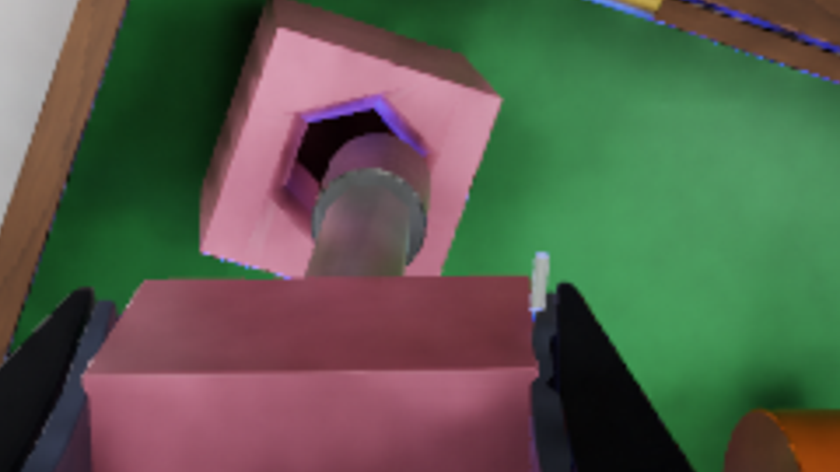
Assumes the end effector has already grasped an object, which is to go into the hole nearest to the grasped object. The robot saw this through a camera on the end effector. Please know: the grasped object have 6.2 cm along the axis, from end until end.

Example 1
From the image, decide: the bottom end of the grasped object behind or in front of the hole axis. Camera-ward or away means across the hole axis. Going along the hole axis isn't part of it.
Behind
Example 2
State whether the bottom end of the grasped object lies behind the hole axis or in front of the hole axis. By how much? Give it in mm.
1.2 mm behind
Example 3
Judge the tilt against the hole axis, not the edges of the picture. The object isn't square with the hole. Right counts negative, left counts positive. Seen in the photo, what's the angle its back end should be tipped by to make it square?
-10°
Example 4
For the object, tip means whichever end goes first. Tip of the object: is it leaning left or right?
Right.
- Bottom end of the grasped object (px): [378, 184]
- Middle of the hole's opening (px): [353, 175]
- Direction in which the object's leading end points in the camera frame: [-0.01, -0.13, 0.99]
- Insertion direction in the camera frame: [-0.19, -0.12, 0.97]
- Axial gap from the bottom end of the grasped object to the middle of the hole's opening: 2.7 mm
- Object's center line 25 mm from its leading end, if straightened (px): [408, 258]
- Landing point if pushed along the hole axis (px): [375, 177]
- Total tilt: 10°
